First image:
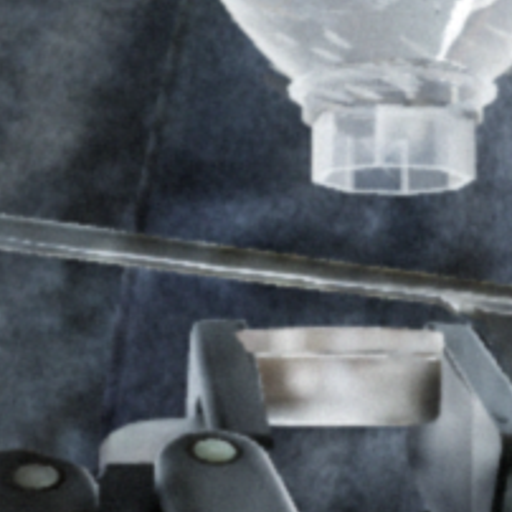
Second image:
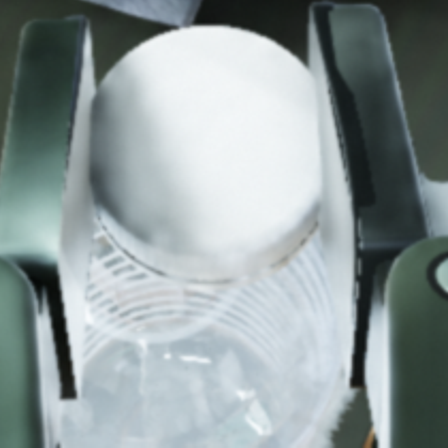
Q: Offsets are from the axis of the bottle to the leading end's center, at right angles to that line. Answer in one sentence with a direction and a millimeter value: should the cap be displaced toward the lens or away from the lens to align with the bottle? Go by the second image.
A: It should be displaced 4 mm away from the lens.
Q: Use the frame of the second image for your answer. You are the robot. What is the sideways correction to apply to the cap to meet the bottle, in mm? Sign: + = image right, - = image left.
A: -8 mm
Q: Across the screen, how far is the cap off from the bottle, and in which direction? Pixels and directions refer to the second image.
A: 8 mm to the right
